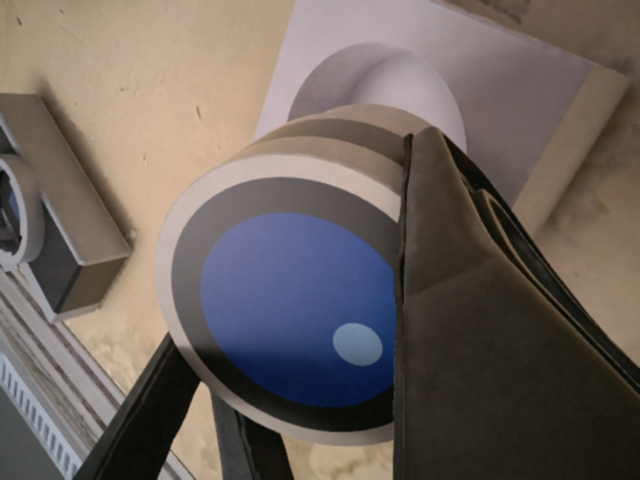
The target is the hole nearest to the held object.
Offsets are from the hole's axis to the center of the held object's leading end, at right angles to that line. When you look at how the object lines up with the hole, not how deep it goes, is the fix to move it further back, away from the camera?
Yes

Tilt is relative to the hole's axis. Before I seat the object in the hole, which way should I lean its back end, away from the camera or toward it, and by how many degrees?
Away from the camera, by 16 degrees.

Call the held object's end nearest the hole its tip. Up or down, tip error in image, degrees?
Up 16°

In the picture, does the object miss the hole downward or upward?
It misses downward in the picture.
